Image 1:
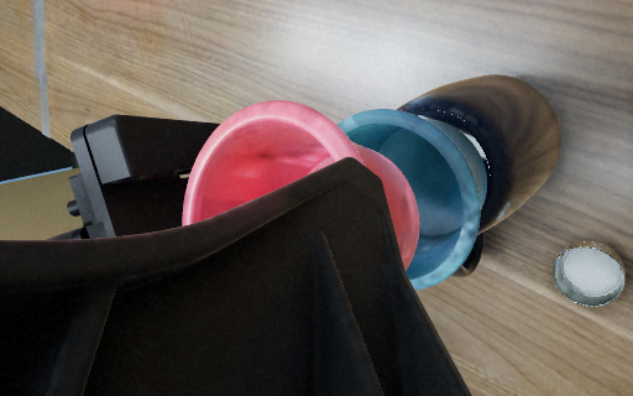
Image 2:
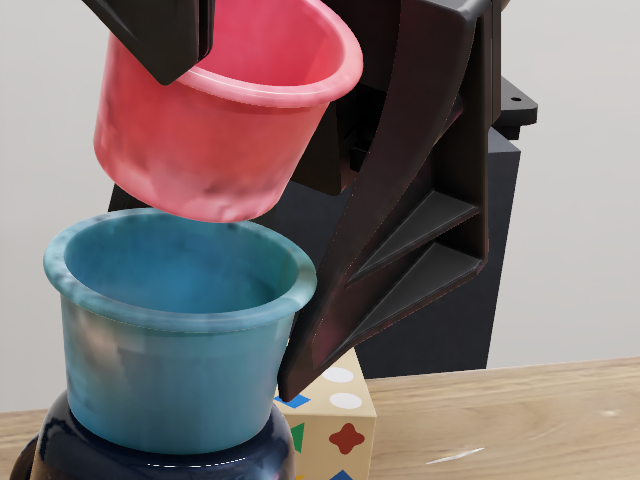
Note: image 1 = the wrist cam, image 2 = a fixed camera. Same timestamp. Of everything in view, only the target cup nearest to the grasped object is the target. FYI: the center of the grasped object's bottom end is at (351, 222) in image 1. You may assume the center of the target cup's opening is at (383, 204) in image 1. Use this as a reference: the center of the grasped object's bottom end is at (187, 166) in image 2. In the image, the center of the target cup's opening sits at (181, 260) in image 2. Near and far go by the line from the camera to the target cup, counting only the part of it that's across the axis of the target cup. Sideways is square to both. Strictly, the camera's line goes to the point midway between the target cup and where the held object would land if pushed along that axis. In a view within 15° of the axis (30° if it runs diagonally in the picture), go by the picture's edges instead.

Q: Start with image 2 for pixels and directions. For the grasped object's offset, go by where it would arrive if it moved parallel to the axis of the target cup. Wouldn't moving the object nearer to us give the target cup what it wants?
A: No

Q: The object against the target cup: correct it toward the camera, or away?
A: away

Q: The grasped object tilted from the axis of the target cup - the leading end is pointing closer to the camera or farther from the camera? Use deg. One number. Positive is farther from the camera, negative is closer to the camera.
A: 10

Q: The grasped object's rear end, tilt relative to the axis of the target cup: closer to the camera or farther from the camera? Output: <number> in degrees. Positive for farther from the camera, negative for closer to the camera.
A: -10

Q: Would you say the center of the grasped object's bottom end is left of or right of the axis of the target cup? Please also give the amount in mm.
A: left, 1 mm

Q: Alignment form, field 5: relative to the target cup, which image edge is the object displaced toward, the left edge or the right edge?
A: Left edge

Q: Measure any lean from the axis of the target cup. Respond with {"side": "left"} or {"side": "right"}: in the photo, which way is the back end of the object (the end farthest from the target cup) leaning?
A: {"side": "right"}

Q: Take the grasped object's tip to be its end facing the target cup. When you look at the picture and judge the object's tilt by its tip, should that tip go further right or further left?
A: The tip should go further right.
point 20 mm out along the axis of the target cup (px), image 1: (358, 218)
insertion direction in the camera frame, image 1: [0.56, -0.25, 0.79]
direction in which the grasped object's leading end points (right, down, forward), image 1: [0.59, 0.00, 0.81]
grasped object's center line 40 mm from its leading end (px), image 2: (228, 41)
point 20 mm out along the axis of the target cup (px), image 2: (187, 194)
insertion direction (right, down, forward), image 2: [-0.11, 0.91, 0.40]
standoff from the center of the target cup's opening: 29 mm
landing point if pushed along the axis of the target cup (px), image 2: (178, 264)
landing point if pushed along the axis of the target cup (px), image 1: (388, 201)
